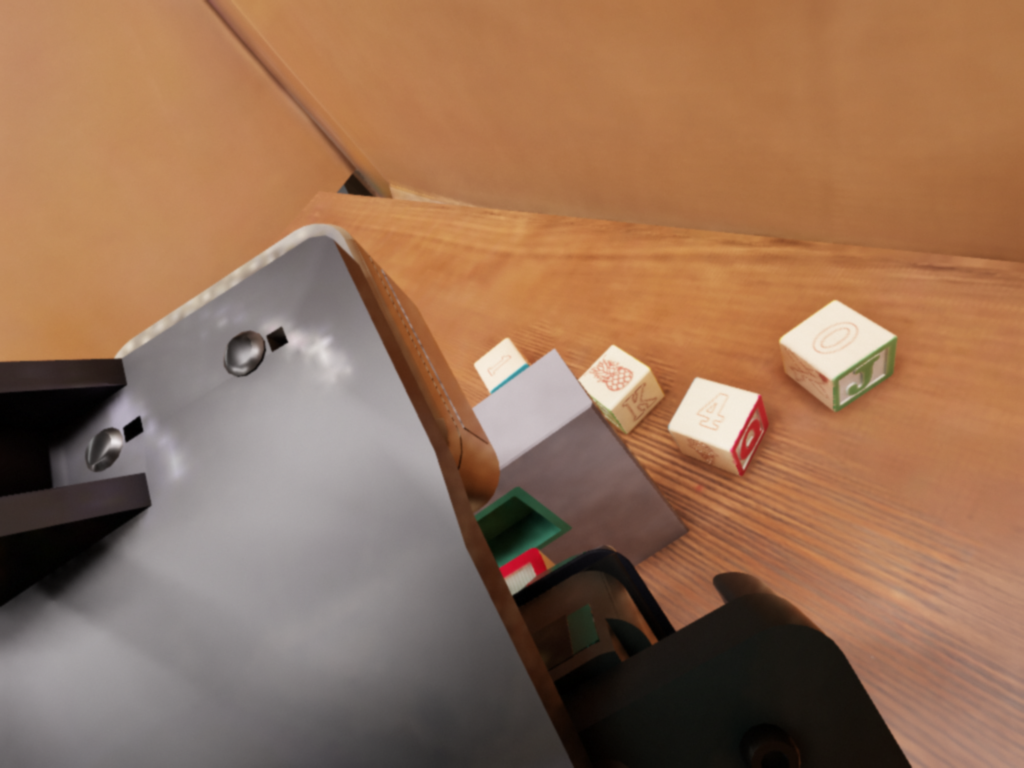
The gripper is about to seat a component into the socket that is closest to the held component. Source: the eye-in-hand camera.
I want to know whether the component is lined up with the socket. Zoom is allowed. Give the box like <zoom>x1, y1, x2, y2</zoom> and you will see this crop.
<zoom>360, 460, 640, 740</zoom>
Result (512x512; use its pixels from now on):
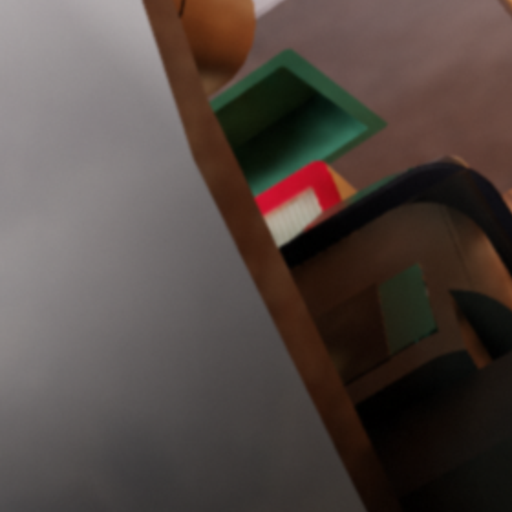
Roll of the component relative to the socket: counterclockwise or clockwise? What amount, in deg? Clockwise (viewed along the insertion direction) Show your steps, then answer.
Across its leading end, its midline runs from x=217, y=273 to x=356, y=186
Matched to the socket, that would run from x=220, y=275 to x=354, y=184
So it's rolled about 4° clockwise
Answer: Clockwise, 4 degrees
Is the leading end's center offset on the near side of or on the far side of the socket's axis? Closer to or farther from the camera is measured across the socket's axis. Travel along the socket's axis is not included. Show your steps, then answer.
Leading end at x=286, y=230, socket at x=254, y=149
Gap along the axis ≈ 18.2 mm
Pushed straight in, it lands at x=253, y=142
Its miss has a component of 7.2 px to the near side
Scale that way ≈ 2.64 px/mm
Offset = 7.2 / 2.64 = 2.7 mm
Answer: Near side
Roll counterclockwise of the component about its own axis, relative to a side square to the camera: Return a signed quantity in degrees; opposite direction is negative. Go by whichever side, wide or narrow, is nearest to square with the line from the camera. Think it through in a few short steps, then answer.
Across its leading end, its midline runs from x=217, y=273 to x=356, y=186
Square to the camera, that would run from x=207, y=264 to x=363, y=197
So it's rolled about 17° counterclockwise
Answer: 17
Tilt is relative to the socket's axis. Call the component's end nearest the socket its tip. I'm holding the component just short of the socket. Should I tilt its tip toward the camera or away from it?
Toward the camera.
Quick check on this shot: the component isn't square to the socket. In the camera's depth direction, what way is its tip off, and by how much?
Away from the camera, 3°
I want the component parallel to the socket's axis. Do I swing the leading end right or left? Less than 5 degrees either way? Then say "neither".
neither
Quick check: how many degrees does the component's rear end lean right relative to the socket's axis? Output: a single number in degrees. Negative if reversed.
-1
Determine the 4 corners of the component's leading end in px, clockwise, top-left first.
x=171, y=247, x=320, y=154, x=388, y=215, x=256, y=296
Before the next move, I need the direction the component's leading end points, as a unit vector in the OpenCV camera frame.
[-0.32, -0.59, 0.74]
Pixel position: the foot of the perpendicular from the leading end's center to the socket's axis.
x=287, y=237
